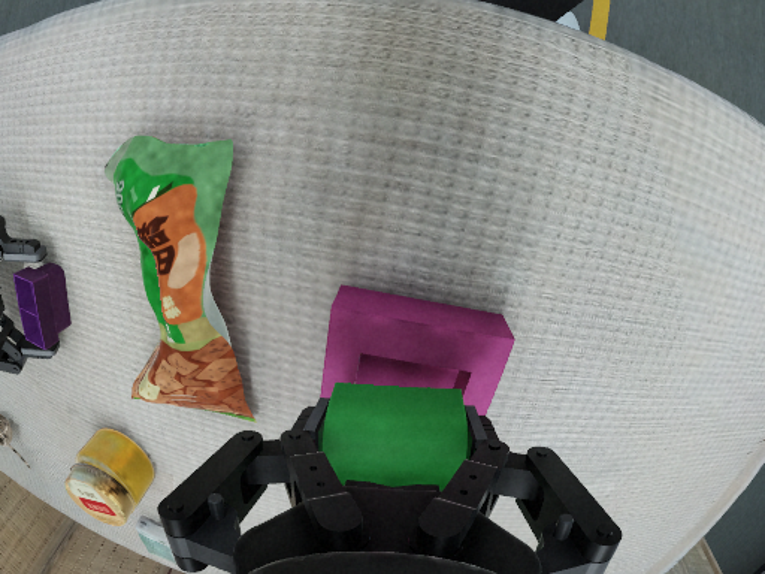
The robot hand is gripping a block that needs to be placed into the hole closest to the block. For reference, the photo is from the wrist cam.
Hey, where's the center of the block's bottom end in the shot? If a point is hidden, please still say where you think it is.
(395, 433)
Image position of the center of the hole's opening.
(405, 406)
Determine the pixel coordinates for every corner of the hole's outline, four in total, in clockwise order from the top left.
(359, 352), (471, 372), (442, 450), (345, 434)
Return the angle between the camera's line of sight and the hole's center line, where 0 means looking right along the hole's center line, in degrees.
39.2°
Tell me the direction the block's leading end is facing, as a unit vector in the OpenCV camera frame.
[0.06, -0.33, 0.94]
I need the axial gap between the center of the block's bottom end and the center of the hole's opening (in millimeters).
29 mm
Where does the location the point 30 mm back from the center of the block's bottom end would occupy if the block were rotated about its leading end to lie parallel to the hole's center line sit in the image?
(392, 475)
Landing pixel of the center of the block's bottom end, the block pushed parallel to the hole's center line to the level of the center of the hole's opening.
(396, 400)
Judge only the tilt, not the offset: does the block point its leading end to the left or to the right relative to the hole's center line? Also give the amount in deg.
Right, 0.2°
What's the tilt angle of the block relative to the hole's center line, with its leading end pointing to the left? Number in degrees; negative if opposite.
-0.2
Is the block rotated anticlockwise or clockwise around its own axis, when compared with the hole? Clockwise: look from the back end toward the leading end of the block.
Anticlockwise
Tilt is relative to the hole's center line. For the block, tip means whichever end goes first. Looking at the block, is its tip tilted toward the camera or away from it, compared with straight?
away
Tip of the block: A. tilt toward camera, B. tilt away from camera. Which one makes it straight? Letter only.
A
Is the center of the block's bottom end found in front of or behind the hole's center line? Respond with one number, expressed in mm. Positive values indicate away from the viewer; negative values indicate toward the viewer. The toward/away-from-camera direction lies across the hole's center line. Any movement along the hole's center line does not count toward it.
-5
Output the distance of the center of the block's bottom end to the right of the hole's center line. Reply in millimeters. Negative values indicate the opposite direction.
-5
